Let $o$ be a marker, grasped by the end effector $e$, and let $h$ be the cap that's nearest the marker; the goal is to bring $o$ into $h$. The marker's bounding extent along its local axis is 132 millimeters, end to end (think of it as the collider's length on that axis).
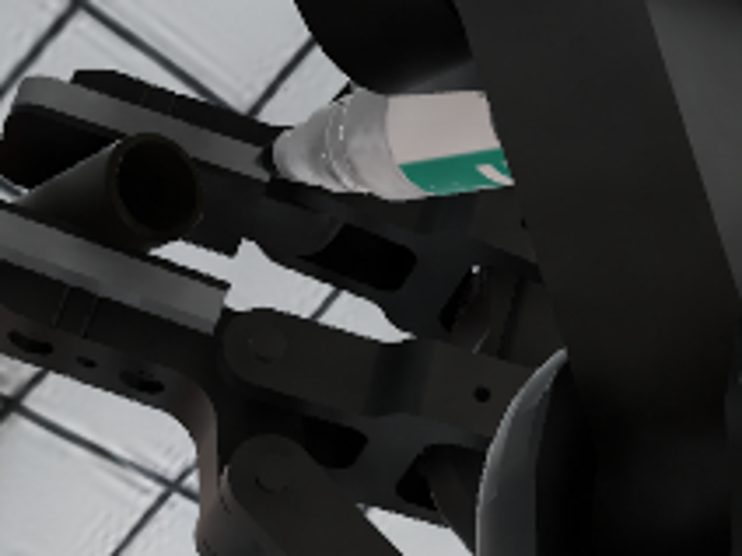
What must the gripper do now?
Tilt the marker's tail end 8.5° toward the top of the picture and 5.9° away from the viewer, pivoting on its leading end. Shift the marker 2.8 mm toward the top of the picture and 2.3 mm toward the viewer. Then slide it straight in.
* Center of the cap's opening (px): (157, 186)
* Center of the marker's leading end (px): (257, 161)
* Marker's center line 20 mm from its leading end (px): (350, 145)
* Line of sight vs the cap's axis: 38.5°
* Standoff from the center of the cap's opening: 18.2 mm
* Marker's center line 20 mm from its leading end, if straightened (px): (352, 118)
